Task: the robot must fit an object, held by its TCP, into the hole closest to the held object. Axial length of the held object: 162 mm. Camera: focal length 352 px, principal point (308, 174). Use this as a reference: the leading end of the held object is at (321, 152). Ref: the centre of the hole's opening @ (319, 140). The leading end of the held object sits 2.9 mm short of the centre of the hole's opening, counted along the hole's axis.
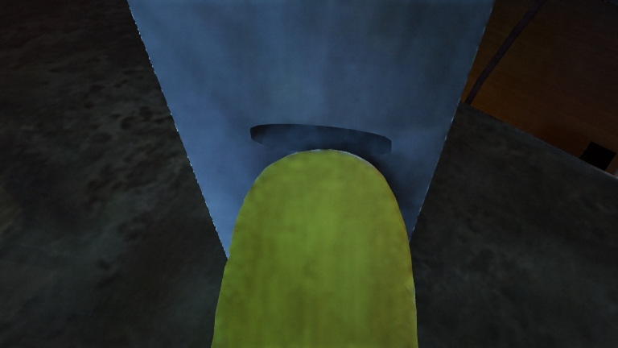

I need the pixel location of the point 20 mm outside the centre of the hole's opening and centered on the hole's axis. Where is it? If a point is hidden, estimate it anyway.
(296, 248)

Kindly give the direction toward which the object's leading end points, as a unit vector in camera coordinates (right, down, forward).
[0.03, -0.76, 0.65]

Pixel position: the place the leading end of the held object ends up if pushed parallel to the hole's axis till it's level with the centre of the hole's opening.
(323, 140)

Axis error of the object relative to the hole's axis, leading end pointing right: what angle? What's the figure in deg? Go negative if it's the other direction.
-8

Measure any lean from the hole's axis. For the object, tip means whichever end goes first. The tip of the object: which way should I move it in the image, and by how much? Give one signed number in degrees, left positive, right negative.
-8°

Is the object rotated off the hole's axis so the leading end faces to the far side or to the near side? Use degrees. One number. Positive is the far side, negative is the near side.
0
